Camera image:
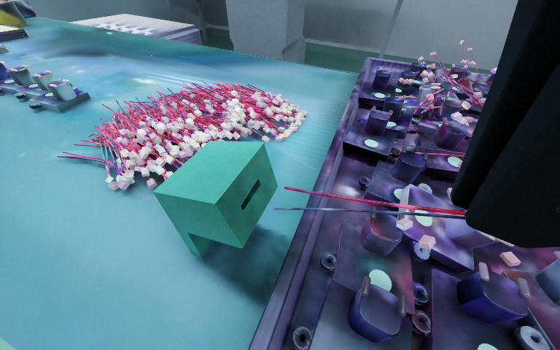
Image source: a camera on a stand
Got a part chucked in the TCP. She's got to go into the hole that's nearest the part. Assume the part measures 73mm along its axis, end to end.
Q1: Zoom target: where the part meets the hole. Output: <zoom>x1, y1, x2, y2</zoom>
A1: <zoom>200, 90, 400, 290</zoom>
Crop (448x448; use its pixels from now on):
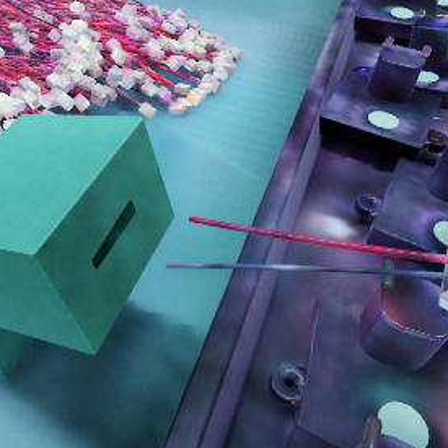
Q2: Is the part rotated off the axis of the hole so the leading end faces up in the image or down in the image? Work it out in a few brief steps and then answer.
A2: Leading end at [178, 240]
30 mm back along its center line: [355, 259]
If it were straight, that would be at [355, 267]
The difference has a component of 7.8 px up in the image
At about 6.68 px/mm, that's 7.8 / 6.68 = 1.2 mm
Its tail end leans asin(1.2 / 30) = 2° that way, so its leading end points down in the image
=> Down
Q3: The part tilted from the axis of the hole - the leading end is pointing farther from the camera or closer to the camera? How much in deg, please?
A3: 2° farther
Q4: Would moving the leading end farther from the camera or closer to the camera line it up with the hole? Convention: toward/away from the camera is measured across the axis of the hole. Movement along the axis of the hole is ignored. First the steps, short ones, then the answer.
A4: Leading end at [178, 240], hole at [114, 233]
Gap along the axis ≈ 9.1 mm
Pushed straight in, it lands at [135, 234]
Its miss has a component of 20.2 px farther from the camera
Scale that way ≈ 2.93 px/mm
Offset = 20.2 / 2.93 = 6.9 mm
=> Closer
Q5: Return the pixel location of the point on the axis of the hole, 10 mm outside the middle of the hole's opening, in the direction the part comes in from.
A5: [165, 240]
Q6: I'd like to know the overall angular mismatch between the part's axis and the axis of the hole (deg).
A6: 3
